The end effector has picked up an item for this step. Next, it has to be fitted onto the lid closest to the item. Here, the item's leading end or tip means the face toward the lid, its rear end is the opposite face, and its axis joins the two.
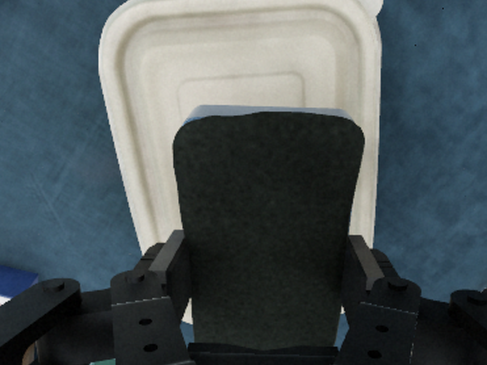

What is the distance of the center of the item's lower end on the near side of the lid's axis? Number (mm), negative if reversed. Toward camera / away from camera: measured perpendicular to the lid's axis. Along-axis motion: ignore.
6.5

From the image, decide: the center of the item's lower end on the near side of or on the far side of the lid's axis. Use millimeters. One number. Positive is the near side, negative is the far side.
6.5

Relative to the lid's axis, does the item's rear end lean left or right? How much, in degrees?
right, 1°

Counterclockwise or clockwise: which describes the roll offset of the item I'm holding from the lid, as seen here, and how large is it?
Clockwise, 5°.

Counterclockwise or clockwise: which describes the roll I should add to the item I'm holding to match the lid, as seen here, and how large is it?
Counterclockwise, 5°.

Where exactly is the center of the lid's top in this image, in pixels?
(249, 195)

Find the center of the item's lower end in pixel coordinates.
(267, 244)

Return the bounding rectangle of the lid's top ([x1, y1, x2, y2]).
[172, 71, 309, 289]

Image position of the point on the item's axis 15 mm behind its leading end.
(266, 267)

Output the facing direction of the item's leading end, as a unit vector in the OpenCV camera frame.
[0.00, -0.50, 0.87]

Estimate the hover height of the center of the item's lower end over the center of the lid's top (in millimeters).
54.2 mm

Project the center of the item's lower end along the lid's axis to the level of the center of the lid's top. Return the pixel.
(270, 185)
